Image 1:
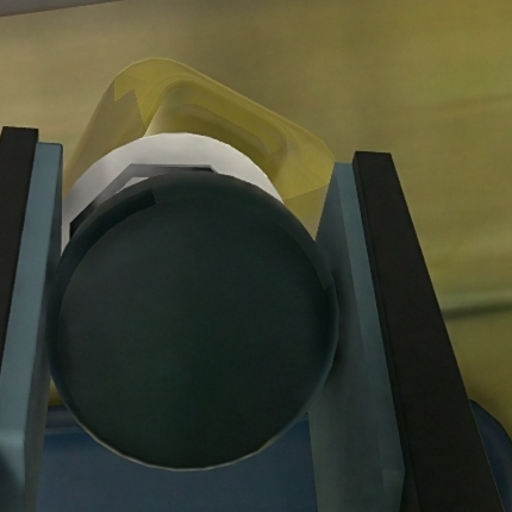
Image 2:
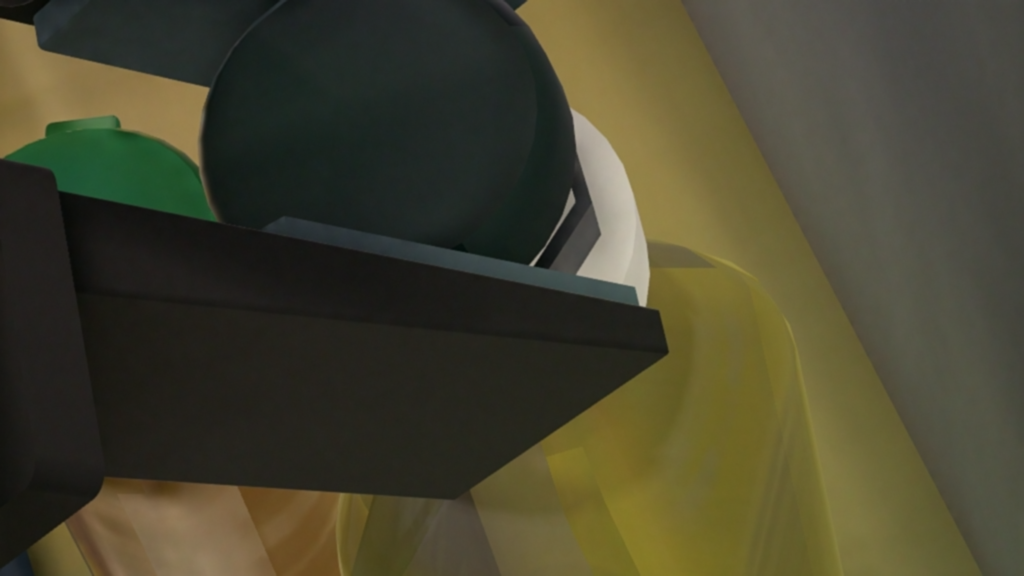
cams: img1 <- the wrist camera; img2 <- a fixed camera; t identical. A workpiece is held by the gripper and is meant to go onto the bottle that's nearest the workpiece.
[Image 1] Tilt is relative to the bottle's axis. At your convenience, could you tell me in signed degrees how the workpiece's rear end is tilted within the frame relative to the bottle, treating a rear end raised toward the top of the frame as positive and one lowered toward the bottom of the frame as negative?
-4°
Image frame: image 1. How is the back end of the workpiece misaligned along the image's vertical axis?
Tilted down
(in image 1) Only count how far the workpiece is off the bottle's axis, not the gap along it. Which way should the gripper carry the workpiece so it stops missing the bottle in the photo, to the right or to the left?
It should carry it to the left.
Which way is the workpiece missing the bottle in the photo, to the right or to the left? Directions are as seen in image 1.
It's missing it to the right.
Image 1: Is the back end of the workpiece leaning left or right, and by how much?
Right, 5°
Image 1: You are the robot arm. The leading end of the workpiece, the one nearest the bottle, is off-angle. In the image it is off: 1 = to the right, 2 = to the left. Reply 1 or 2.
2
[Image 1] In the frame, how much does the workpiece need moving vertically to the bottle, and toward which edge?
3 mm, toward the top edge
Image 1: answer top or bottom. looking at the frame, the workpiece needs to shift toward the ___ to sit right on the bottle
top
